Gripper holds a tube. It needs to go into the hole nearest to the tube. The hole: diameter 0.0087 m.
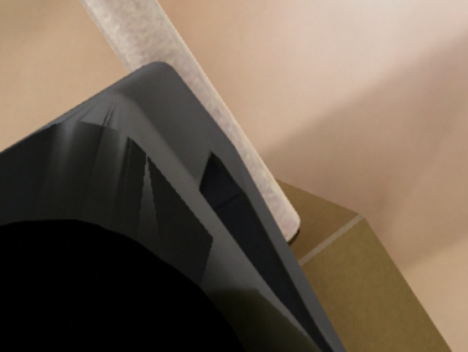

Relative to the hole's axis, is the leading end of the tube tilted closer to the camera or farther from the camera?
farther

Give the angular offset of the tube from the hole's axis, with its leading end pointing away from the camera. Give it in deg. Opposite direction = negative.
4.8

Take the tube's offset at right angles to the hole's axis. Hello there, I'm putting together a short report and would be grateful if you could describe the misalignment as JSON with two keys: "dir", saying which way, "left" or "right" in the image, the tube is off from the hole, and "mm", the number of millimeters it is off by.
{"dir": "right", "mm": 1.5}

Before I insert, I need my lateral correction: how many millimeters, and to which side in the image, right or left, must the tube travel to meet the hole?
1.5 mm, left

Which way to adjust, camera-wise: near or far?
Far.

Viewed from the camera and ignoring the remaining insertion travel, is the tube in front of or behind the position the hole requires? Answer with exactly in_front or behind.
in_front
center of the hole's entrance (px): [269, 248]
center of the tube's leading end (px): [277, 237]
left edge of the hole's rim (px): [239, 269]
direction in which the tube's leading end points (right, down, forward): [0.53, 0.82, 0.23]
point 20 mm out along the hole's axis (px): [175, 110]
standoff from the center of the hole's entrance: 1.5 mm
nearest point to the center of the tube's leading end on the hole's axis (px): [262, 238]
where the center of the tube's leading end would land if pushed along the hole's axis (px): [284, 247]
